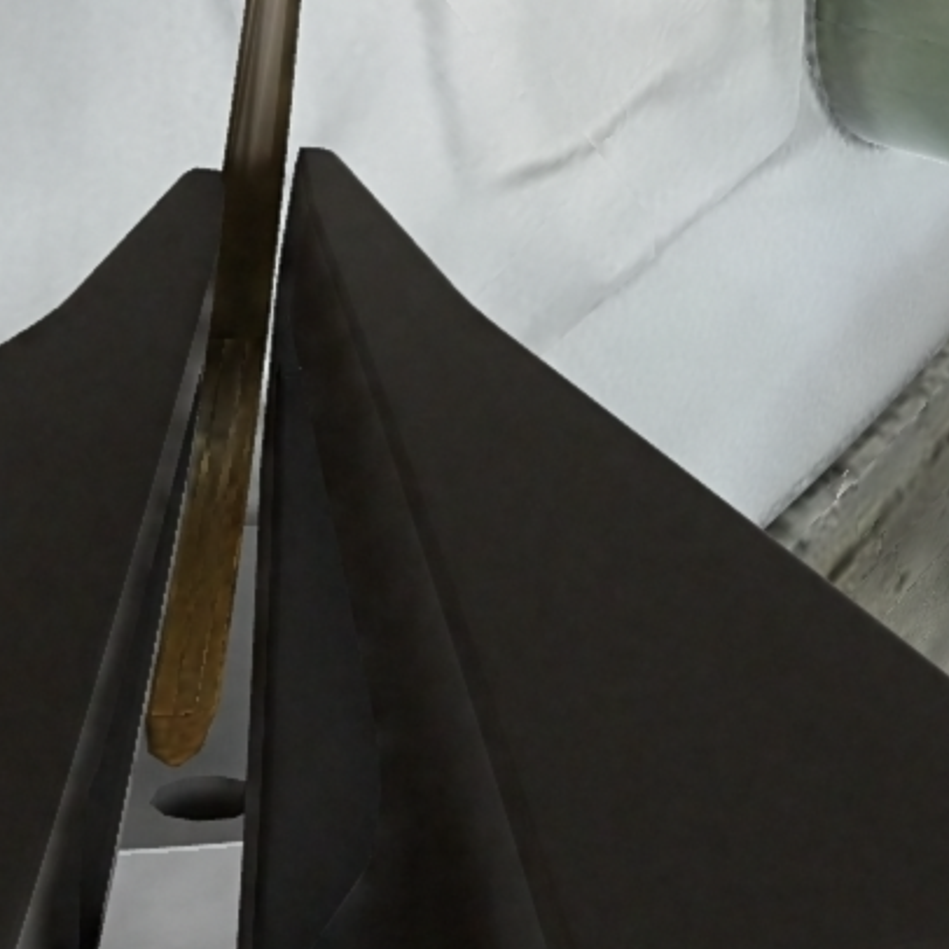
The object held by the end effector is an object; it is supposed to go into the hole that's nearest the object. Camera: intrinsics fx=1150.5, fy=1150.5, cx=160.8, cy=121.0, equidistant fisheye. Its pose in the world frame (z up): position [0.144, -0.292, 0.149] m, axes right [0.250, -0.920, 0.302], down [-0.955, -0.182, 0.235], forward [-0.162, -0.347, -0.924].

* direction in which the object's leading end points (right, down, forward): [-0.08, 0.93, 0.35]
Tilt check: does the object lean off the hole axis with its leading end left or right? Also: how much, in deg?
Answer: 0.5° right
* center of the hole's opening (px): [207, 797]
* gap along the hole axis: 5 mm
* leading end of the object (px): [173, 761]
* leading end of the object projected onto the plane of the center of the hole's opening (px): [168, 792]
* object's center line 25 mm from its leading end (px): [196, 608]
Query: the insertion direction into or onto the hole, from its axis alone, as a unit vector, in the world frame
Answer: [-0.99, -0.15, 0.00]
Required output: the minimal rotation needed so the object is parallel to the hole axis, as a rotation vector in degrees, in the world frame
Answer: [-1, 7, -4]
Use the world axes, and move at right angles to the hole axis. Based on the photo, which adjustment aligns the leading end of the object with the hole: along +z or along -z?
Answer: +z
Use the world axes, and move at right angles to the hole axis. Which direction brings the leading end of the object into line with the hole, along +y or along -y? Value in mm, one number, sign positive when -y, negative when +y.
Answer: +4
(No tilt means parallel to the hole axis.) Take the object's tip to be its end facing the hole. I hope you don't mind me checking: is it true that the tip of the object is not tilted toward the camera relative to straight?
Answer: Yes
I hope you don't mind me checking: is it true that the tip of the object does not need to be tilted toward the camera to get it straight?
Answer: No
